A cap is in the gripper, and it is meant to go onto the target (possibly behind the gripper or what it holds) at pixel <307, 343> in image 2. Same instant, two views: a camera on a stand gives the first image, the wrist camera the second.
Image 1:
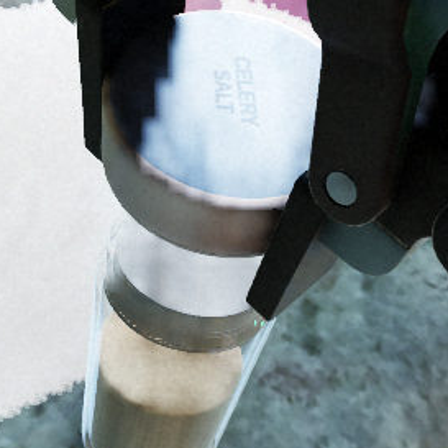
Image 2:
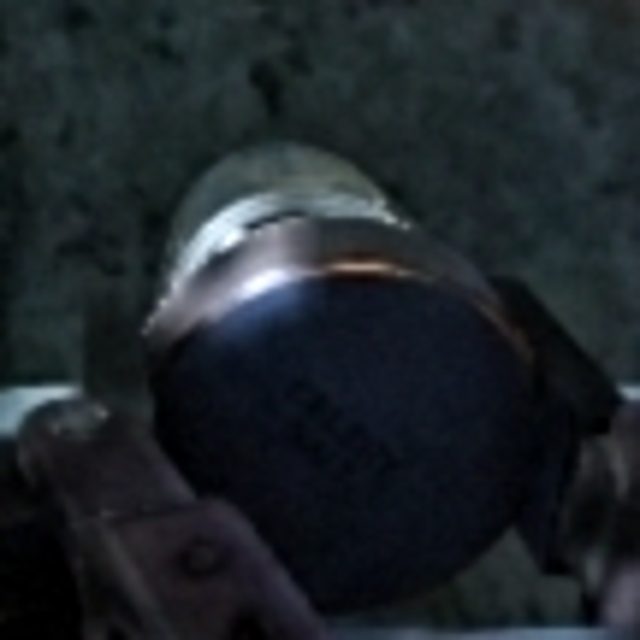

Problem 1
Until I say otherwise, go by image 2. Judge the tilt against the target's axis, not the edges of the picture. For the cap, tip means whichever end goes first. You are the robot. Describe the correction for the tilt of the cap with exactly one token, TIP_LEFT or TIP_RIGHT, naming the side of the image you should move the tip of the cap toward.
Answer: TIP_RIGHT

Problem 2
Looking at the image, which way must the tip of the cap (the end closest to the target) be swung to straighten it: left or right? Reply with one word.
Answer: right

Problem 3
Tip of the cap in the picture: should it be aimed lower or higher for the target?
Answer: lower

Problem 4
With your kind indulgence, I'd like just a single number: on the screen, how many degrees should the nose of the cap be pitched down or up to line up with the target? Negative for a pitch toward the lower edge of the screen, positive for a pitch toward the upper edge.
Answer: -11°

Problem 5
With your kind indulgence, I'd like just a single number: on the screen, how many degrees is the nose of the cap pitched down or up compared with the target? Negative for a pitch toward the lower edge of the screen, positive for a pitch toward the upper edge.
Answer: +11°
